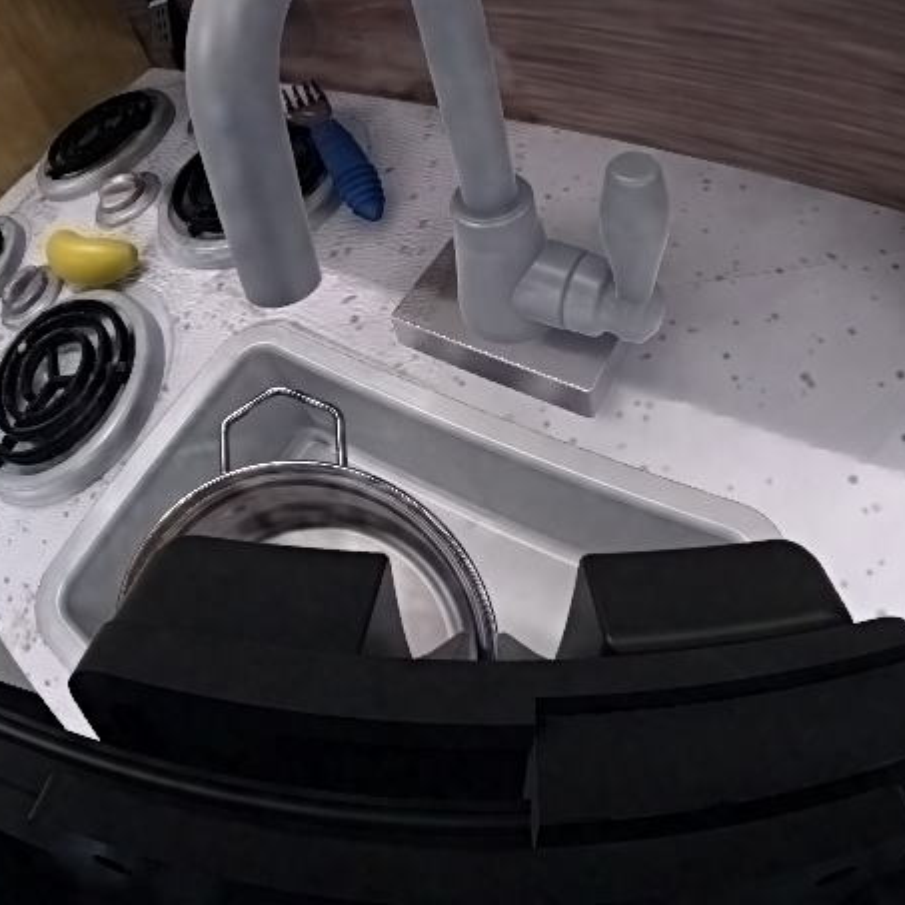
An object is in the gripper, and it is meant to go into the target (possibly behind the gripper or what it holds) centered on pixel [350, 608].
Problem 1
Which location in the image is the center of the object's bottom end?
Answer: [321, 651]
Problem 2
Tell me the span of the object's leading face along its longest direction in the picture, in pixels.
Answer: 282 px
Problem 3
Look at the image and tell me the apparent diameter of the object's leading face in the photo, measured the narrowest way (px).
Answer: 266 px
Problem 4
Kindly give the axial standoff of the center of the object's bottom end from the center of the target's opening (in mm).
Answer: 37.3 mm
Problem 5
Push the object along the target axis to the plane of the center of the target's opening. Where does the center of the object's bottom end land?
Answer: [365, 669]
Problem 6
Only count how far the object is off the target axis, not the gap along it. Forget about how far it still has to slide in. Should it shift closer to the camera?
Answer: No
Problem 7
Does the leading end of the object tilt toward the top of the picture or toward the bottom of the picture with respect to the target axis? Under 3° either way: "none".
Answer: up
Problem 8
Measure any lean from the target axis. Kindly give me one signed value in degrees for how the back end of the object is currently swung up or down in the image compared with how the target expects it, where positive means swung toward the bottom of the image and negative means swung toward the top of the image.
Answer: +5°
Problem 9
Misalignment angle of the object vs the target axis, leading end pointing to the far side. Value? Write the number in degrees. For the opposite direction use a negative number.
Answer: 13
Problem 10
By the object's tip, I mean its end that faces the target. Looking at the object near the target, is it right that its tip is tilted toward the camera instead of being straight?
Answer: No
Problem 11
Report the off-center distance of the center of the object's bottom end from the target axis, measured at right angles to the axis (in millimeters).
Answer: 23.0 mm
